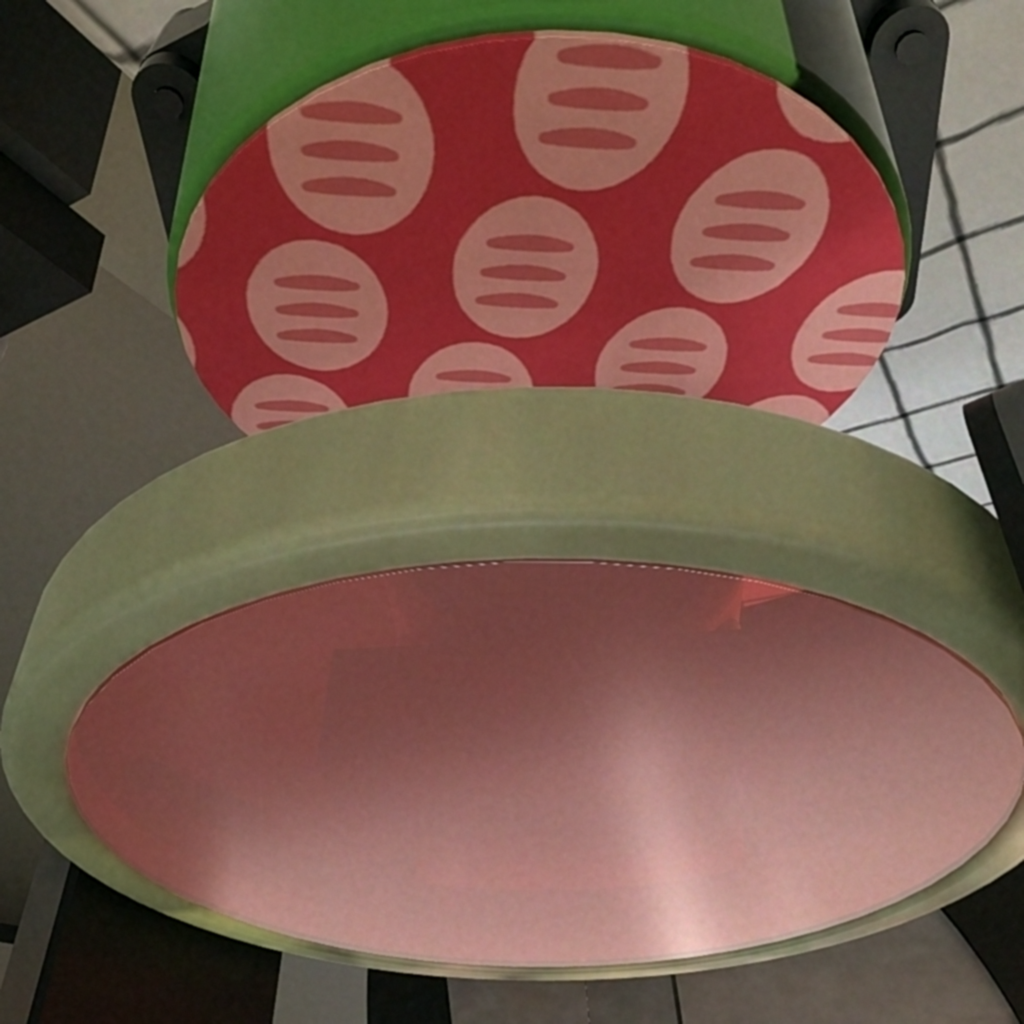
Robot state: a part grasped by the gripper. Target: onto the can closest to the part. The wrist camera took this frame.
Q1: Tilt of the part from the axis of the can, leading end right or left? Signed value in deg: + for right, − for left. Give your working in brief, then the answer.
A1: Leading end at (539, 726)
10 mm back along its center line: (539, 859)
If it were straight, that would be at (543, 865)
The difference has a component of 3.4 px left
At about 14.6 px/mm, that's 3.4 / 14.6 = 0.2 mm
Its rear end leans asin(0.2 / 10) = 1° that way, so its leading end points right
Final answer: 1
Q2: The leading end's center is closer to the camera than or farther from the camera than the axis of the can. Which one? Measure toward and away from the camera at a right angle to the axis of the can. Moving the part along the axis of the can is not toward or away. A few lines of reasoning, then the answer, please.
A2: Leading end at (539, 726), can at (537, 347)
Gap along the axis ≈ 38.0 mm
Pushed straight on, it lands at (526, 328)
Its miss has a component of 19.6 px closer to the camera
Scale that way ≈ 7.0 px/mm
Offset = 19.6 / 7.0 = 2.8 mm
Final answer: Closer
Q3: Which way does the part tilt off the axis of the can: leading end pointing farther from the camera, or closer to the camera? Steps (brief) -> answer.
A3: If it were straight, the part would be seen about 70° from end-on
It's seen about 62° from end-on
Its rear end leans 70 - 62 = 8° closer to the camera, so its leading end points farther from the camera
Final answer: Farther
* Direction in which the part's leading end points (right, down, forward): [0.01, -0.78, 0.63]
